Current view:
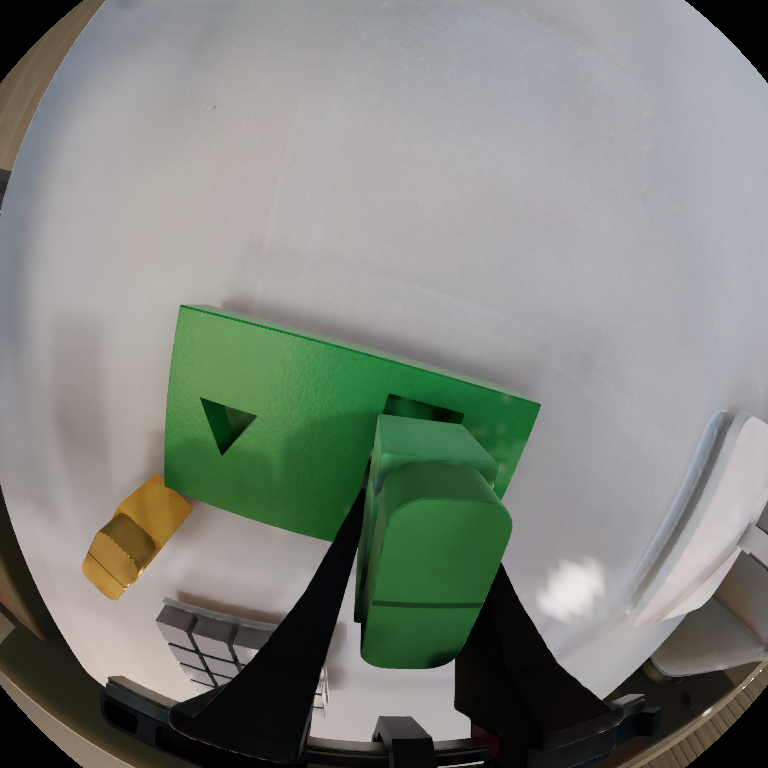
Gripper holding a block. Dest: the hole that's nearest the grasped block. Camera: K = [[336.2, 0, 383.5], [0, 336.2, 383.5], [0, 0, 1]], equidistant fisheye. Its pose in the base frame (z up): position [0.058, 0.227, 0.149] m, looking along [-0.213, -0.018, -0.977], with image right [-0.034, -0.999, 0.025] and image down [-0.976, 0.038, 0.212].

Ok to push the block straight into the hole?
No. Tilt the block's tail end 2.9 degrees away from the camera, pivoting on its leading end. Twist it 7.3 degrees clockwise, as seen from its tail end. Shift the block 2.4 mm towards the camera. Then push it straight in.

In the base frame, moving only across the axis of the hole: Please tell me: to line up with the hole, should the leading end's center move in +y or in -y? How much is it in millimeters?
-y, 0.1 mm

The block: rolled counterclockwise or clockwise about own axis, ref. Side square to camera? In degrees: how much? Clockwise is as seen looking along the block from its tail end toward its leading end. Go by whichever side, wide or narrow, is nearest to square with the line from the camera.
Clockwise, 20.1 degrees

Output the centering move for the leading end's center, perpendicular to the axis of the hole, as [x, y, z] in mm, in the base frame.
[2.4, -0.1, 0.0]

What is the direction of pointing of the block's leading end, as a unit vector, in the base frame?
[-0.05, 0.01, -1.00]
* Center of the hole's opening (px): [404, 473]
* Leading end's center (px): [406, 496]
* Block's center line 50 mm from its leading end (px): [425, 586]
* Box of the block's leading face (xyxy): [357, 413, 462, 561]
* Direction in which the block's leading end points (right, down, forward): [-0.03, -0.16, 0.99]
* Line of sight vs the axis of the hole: 28.0 degrees
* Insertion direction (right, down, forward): [-0.03, -0.21, 0.98]
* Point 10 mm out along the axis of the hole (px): [406, 485]
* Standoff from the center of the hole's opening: 14.5 mm
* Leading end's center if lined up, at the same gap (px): [407, 491]
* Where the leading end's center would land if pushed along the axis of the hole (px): [403, 478]
